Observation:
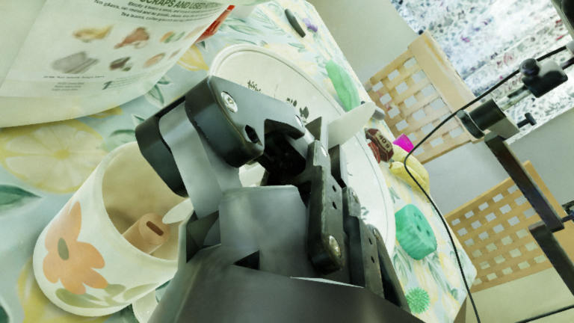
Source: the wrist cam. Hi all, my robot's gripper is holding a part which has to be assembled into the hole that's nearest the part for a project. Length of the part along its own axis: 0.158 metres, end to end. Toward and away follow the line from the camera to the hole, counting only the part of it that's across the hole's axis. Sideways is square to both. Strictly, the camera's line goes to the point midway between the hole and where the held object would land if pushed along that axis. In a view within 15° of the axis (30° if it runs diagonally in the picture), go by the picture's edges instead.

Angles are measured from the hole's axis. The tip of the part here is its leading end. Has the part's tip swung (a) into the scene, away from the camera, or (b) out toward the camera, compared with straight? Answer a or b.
b
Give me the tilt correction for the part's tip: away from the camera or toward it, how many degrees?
Away from the camera, 5°
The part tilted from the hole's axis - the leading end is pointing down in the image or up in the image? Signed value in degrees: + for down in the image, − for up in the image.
-9
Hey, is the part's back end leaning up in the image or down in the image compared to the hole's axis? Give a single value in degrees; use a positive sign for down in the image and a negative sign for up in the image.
9
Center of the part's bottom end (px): (162, 221)
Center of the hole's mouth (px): (154, 228)
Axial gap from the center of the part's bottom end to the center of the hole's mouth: 10.2 mm
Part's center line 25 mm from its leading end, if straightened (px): (183, 205)
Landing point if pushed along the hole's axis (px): (155, 228)
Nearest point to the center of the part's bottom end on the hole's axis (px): (162, 222)
